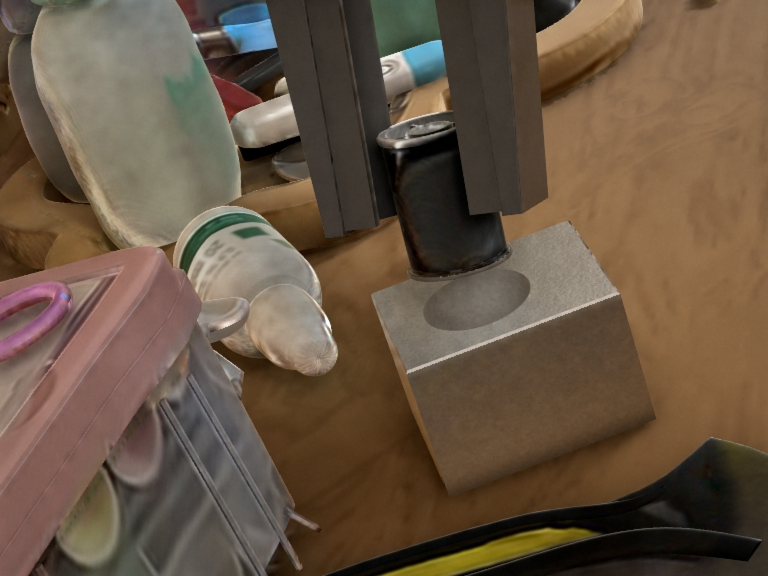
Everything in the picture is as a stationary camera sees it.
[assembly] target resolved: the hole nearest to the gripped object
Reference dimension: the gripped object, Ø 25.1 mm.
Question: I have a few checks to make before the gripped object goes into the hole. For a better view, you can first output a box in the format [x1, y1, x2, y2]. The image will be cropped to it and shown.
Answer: [330, 70, 640, 380]
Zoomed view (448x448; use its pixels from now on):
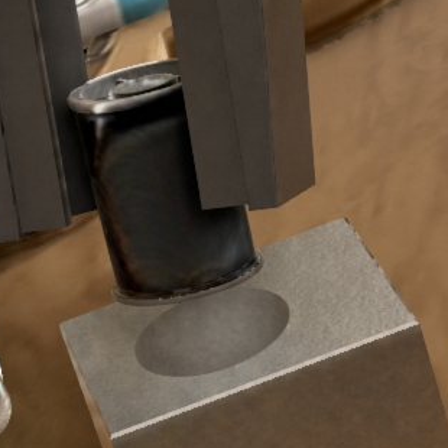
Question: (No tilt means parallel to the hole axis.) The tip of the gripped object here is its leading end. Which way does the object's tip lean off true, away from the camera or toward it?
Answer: Toward
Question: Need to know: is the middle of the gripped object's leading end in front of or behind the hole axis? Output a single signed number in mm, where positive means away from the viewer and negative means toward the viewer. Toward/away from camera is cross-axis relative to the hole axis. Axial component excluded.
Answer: -0.4
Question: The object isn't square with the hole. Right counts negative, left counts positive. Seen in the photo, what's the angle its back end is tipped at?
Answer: -5°
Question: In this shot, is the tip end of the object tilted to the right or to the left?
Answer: It's tilted to the left.
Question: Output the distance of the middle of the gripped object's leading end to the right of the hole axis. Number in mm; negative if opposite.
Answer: -0.9
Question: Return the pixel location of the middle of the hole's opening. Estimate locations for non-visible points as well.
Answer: (211, 331)
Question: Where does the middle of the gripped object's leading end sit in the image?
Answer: (188, 278)
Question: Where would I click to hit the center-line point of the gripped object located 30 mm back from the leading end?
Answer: (146, 101)
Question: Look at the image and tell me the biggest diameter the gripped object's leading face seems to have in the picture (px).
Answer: 156 px
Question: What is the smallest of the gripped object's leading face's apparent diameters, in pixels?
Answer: 43 px
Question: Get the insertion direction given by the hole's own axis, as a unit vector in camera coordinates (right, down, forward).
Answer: [0.29, 0.84, 0.47]
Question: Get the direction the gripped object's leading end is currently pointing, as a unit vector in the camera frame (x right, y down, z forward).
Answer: [0.23, 0.93, 0.28]
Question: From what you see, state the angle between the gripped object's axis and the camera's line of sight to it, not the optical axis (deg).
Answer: 74°
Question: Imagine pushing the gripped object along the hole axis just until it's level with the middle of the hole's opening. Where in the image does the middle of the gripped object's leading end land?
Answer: (206, 334)
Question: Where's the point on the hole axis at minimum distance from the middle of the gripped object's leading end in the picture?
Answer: (193, 275)
